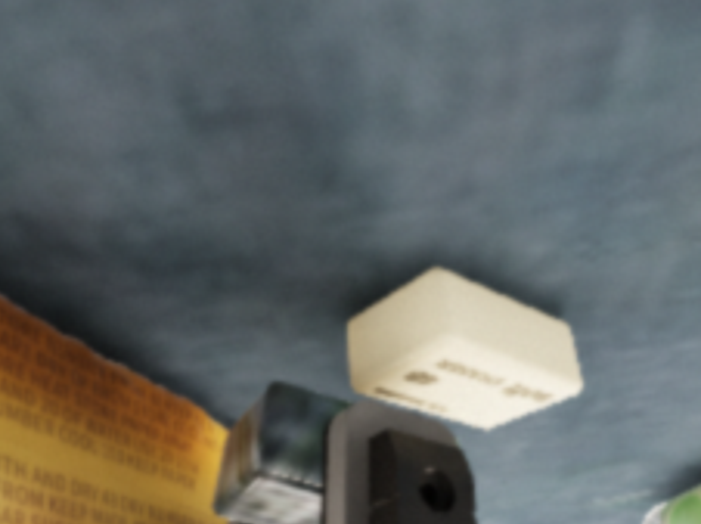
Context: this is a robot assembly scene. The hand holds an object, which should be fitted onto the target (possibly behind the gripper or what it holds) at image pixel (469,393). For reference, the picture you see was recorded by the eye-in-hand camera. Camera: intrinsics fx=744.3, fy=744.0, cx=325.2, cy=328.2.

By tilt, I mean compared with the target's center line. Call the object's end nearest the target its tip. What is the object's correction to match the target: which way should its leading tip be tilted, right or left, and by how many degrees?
Left, 7.9 degrees

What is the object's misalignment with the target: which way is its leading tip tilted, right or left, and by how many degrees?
Right, 7.9 degrees

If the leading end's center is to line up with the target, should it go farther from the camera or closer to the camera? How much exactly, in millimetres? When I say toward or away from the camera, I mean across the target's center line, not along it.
farther, 7.5 mm

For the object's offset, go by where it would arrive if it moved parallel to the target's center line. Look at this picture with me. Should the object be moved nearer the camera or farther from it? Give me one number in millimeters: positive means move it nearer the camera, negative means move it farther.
-7.5 mm

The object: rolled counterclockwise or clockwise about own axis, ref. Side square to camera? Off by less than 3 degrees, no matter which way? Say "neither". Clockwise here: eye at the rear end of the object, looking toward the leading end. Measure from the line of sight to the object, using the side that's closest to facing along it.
clockwise

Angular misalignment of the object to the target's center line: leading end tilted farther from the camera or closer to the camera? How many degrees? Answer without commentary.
farther, 6.2 degrees

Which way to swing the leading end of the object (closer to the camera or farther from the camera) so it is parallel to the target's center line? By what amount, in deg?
closer, 6.2 degrees

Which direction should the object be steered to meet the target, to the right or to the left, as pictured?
It should be steered to the right.

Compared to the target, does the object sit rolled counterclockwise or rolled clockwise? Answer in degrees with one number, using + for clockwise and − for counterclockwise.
-14.9

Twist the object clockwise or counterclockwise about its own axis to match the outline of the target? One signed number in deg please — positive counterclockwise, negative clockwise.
-14.9
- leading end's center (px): [338, 432]
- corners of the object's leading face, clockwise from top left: [273, 373], [463, 431], [390, 479], [224, 433]
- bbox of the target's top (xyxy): [348, 342, 587, 432]
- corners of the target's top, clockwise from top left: [348, 393], [447, 342], [587, 393], [486, 432]
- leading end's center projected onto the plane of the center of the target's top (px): [336, 390]
